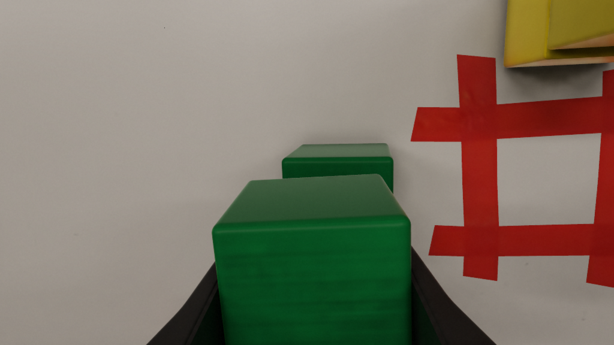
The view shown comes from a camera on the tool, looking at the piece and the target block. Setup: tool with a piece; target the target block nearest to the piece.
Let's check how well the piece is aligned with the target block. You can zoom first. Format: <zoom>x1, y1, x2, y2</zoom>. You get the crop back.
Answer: <zoom>190, 40, 450, 300</zoom>
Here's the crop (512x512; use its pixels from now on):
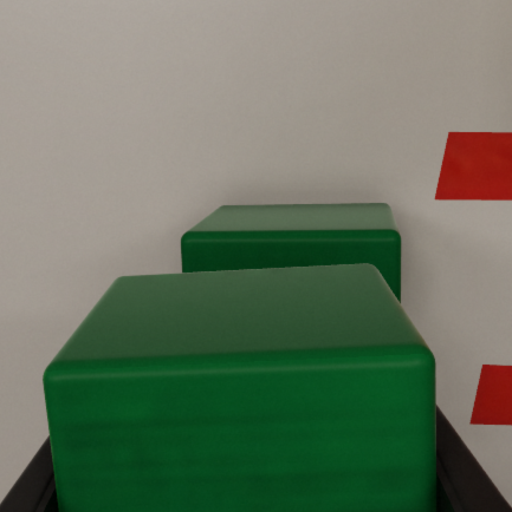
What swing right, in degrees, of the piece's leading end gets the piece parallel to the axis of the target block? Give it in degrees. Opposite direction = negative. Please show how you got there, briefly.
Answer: Leading end at (251, 390)
30 mm back along its center line: (249, 464)
If it were straight, that would be at (223, 462)
The difference has a component of 25.2 px right
At about 6.43 px/mm, that's 25.2 / 6.43 = 3.9 mm
Its back end leans asin(3.9 / 30) = 7° that way, so its leading end points left
=> 7
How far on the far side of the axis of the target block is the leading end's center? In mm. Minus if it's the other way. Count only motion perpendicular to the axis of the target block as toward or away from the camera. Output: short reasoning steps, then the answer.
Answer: Leading end at (251, 390), target block at (288, 340)
Gap along the axis ≈ 26.0 mm
Pushed straight on, it lands at (268, 348)
Its miss has a component of 14.6 px farther from the camera
Scale that way ≈ 4.13 px/mm
Offset = 14.6 / 4.13 = 3.5 mm
=> 3.5
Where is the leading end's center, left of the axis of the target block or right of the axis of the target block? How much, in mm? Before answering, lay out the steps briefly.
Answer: Leading end at (251, 390), target block at (288, 340)
Gap along the axis ≈ 26.0 mm
Pushed straight on, it lands at (268, 348)
Its miss has a component of 16.8 px left
Scale that way ≈ 4.4 px/mm
Offset = 16.8 / 4.4 = 3.8 mm
=> 3.8 mm left
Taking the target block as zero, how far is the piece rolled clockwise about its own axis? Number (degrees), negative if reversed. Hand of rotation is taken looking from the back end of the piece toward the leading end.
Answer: -1
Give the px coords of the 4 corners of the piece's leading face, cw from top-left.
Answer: (114, 274), (376, 261), (381, 499), (137, 508)
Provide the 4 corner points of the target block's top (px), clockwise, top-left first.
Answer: (178, 235), (399, 233), (398, 444), (189, 435)
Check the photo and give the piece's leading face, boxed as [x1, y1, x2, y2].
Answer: [114, 261, 381, 508]
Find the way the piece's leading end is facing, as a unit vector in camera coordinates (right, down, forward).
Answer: [0.04, -0.21, 0.98]
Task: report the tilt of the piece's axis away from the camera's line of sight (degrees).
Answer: 22
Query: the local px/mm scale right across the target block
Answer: 4.4
